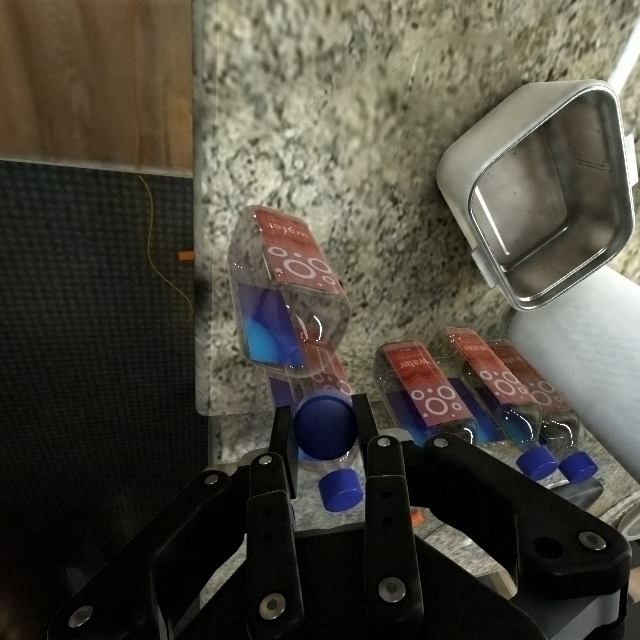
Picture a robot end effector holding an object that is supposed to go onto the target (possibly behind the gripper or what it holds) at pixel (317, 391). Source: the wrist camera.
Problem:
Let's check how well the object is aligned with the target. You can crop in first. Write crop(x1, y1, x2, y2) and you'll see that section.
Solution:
crop(240, 350, 370, 480)
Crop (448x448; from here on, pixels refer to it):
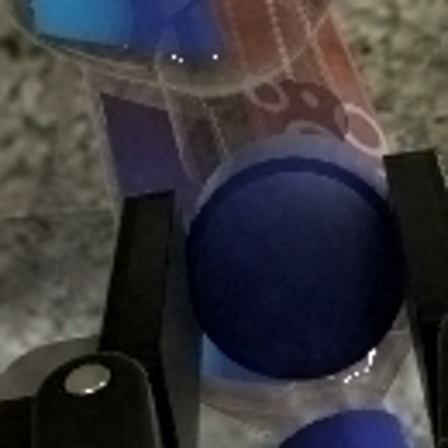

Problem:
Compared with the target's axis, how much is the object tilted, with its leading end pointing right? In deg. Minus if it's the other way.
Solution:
5

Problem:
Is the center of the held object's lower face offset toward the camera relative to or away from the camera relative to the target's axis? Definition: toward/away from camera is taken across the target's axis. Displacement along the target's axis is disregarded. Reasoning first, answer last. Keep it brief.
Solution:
Leading end at (297, 239), target at (266, 142)
Gap along the axis ≈ 14.2 mm
Pushed straight on, it lands at (271, 165)
Its miss has a component of 22.9 px away from the camera
Scale that way ≈ 4.21 px/mm
Offset = 22.9 / 4.21 = 5.4 mm
Answer: Away

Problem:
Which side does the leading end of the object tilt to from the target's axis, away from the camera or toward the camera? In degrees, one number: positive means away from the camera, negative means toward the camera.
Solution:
41
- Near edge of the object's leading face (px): (271, 134)
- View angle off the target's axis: 51 degrees
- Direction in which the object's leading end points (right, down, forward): [0.03, 0.00, 1.00]
